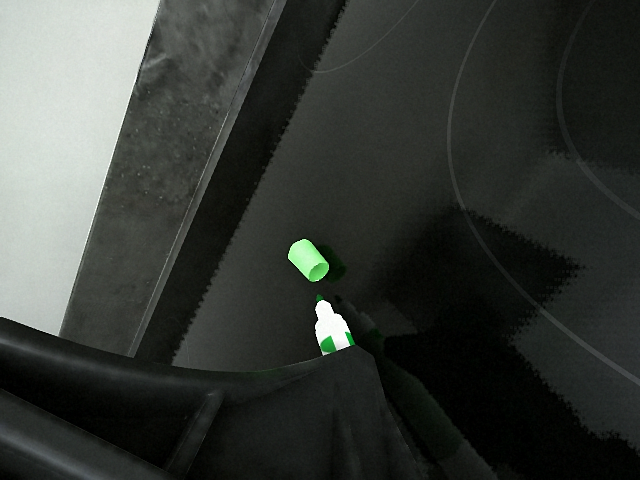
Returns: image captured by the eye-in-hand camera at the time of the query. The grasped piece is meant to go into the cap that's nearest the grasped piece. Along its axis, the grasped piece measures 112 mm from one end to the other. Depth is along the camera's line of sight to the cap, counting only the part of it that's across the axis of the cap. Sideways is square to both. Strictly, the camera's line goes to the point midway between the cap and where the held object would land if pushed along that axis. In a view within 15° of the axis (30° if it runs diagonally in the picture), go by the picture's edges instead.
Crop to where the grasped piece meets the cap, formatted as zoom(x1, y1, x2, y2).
zoom(260, 240, 360, 340)
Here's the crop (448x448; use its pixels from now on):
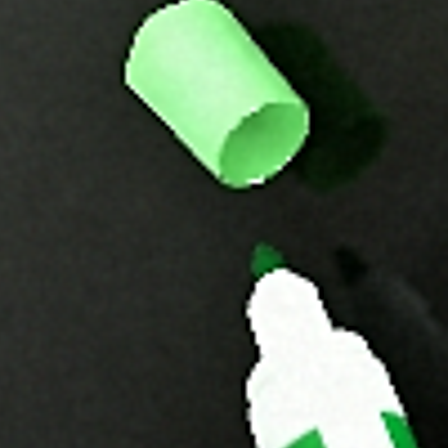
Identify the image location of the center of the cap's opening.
(263, 142)
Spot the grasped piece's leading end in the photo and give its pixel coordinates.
(261, 246)
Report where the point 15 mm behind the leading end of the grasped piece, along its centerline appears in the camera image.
(296, 340)
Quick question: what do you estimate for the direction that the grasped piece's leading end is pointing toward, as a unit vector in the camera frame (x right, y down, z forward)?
[-0.30, -0.63, 0.72]
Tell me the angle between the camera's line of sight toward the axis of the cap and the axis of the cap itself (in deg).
55
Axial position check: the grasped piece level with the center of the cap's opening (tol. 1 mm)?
No
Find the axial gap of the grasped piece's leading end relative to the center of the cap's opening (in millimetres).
8
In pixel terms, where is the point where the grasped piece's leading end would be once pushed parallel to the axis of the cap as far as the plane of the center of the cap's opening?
(229, 207)
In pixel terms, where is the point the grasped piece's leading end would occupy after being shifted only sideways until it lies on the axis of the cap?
(297, 181)
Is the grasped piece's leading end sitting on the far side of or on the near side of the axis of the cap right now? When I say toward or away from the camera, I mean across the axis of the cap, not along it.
Far side
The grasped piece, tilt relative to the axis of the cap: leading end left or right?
Right
